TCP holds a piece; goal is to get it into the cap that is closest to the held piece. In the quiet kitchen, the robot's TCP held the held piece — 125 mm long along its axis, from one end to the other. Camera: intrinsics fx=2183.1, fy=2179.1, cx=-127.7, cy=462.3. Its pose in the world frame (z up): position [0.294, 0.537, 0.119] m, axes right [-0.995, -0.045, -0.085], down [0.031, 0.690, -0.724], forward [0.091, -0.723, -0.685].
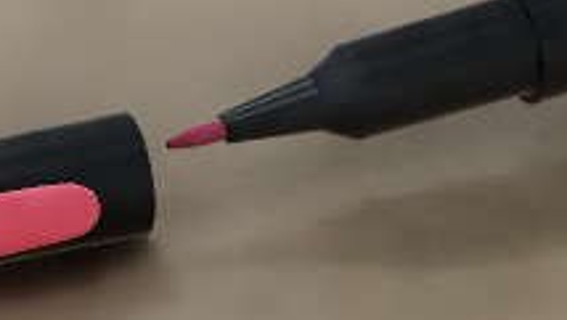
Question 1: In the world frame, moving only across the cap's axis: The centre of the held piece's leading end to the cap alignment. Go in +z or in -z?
-z
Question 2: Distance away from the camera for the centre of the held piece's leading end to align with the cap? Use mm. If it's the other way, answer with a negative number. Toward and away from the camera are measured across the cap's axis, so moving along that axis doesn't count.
2
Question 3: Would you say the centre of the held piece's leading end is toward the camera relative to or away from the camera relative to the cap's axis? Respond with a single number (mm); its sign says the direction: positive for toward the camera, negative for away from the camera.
2
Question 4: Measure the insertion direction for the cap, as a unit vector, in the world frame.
[0.97, 0.26, 0.00]
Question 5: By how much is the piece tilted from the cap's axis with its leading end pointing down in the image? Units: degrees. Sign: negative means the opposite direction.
5
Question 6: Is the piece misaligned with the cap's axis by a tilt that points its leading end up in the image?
no
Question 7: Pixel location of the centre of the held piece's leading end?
[165, 145]
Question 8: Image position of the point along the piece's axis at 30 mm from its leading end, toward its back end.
[498, 49]
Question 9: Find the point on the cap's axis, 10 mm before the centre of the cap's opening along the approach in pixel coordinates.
[248, 150]
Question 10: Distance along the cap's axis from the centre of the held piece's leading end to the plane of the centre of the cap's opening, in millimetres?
2 mm
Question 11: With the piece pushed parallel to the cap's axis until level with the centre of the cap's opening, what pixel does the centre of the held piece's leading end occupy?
[138, 151]
